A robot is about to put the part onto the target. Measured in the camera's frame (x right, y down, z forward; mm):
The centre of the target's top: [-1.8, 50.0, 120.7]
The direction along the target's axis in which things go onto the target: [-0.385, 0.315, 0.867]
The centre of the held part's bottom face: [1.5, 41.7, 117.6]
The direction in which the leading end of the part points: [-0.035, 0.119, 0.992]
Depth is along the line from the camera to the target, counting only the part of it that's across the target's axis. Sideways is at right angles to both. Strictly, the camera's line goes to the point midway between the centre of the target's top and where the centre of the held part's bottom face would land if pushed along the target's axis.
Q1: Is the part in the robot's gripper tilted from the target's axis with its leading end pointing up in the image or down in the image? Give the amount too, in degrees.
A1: up, 14.1°
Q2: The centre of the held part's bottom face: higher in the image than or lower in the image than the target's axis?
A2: higher
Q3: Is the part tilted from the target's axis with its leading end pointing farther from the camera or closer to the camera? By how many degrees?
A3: farther, 19.9°
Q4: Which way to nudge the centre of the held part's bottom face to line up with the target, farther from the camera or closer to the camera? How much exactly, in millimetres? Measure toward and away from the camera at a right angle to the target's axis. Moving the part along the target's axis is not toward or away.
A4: closer, 0.5 mm
